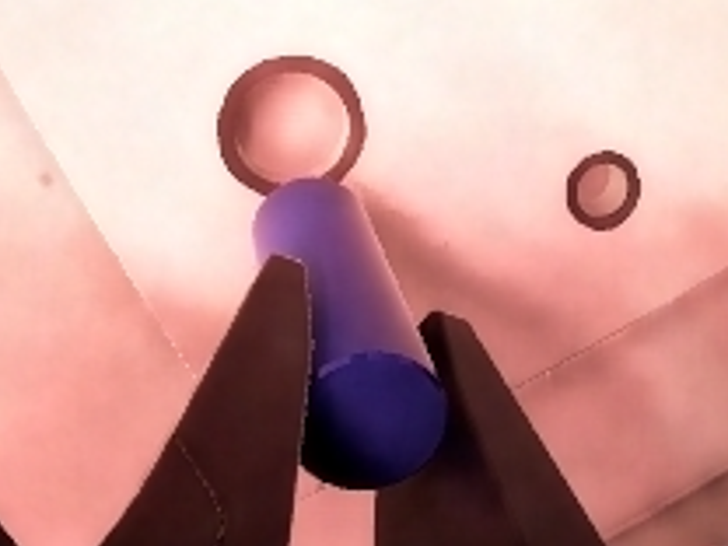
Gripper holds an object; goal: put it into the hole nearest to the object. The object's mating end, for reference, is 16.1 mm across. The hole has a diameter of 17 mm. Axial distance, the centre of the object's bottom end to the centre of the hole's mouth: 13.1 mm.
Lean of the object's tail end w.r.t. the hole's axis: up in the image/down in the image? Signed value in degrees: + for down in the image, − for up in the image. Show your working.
Leading end at [310, 230]
30 mm back along its center line: [340, 331]
If it were straight, that would be at [329, 312]
The difference has a component of 19.9 px down in the image
At about 8.26 px/mm, that's 19.9 / 8.26 = 2.4 mm
Its tail end leans asin(2.4 / 30) = 5° that way, so its leading end points up in the image
Final answer: 5

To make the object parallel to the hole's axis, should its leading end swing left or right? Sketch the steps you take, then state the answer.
Leading end at [310, 230]
30 mm back along its center line: [340, 331]
If it were straight, that would be at [329, 312]
The difference has a component of 11.2 px right
At about 8.94 px/mm, that's 11.2 / 8.94 = 1.3 mm
Its tail end leans asin(1.3 / 30) = 2° that way, so its leading end points left
Final answer: Right

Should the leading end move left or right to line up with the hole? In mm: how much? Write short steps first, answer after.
Leading end at [310, 230], hole at [291, 129]
Gap along the axis ≈ 13.1 mm
Pushed straight in, it lands at [303, 203]
Its miss has a component of 11.0 px right
Scale that way ≈ 6.76 px/mm
Offset = 11.0 / 6.76 = 1.6 mm
Final answer: Left, 1.6 mm

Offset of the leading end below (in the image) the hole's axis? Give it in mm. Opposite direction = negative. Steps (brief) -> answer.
Leading end at [310, 230], hole at [291, 129]
Gap along the axis ≈ 13.1 mm
Pushed straight in, it lands at [303, 203]
Its miss has a component of 74.5 px down in the image
Scale that way ≈ 6.56 px/mm
Offset = 74.5 / 6.56 = 11.4 mm
Final answer: 11.4
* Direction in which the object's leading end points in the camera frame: [-0.17, -0.35, 0.92]
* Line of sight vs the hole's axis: 13°
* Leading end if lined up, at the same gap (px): [296, 150]
